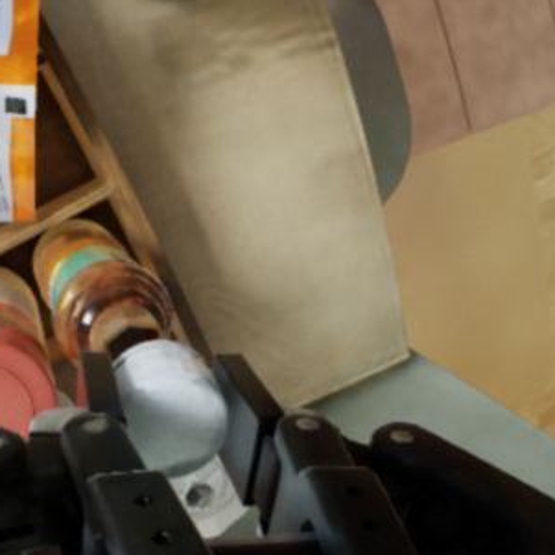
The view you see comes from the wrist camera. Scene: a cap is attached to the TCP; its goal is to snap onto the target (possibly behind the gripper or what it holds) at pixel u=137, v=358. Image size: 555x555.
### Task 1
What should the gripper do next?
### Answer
Tilt the cap's rear end 4° right, pivoting on its leading end. Shift the cap 2.4 mm right and 2.8 mm down in the image. Then slide it straight on.
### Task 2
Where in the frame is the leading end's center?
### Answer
(157, 395)
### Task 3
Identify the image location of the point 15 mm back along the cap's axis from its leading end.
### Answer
(168, 419)
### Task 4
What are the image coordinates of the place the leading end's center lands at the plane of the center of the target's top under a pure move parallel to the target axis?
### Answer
(130, 350)
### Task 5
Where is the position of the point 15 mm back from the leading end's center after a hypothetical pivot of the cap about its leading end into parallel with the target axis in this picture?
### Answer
(172, 419)
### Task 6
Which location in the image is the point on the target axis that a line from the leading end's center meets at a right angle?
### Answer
(165, 404)
